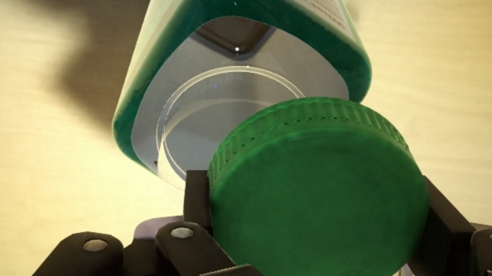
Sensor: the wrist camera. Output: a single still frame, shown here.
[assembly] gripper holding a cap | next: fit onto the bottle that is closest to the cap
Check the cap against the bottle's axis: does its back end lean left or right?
Right
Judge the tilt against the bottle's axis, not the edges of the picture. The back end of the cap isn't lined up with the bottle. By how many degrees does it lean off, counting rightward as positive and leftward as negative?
+2.4°
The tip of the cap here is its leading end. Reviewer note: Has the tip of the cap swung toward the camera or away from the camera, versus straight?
The tip has swung 4.0° away from the camera.
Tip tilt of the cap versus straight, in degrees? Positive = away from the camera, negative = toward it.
+4.0°
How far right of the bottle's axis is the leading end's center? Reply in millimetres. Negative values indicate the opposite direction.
21.0
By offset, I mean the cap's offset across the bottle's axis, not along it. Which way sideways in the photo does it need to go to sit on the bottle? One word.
left
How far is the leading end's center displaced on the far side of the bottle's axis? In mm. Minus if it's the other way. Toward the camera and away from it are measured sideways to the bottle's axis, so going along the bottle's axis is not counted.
-4.1
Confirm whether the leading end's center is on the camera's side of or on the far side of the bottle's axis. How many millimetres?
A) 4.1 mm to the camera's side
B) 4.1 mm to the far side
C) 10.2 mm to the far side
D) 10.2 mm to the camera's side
A
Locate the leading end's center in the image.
(307, 189)
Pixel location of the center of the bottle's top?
(235, 141)
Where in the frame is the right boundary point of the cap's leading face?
(413, 178)
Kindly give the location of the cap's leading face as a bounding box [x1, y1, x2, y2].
[205, 97, 413, 265]
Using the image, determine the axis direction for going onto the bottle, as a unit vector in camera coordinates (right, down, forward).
[0.07, -0.59, 0.80]
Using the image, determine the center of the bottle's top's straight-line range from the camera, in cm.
19.4 cm
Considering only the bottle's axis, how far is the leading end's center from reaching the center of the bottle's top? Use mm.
34.4 mm
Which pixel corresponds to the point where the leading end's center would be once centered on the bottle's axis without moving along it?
(236, 205)
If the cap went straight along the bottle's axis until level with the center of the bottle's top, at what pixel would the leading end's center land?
(296, 126)
